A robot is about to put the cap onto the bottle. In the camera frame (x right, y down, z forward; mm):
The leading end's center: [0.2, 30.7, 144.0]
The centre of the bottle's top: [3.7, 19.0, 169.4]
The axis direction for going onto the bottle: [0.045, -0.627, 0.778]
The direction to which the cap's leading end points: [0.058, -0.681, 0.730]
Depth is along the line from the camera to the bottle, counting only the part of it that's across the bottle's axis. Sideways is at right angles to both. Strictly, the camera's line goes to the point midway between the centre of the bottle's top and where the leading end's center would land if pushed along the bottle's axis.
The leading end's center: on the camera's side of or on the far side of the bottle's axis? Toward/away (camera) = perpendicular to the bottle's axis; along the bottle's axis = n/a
Camera's side

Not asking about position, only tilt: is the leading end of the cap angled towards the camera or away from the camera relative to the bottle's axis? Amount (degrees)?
Towards, 4°

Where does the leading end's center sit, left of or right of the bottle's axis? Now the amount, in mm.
Left, 2.4 mm

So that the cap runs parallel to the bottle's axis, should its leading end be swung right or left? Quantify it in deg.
Left, 1°
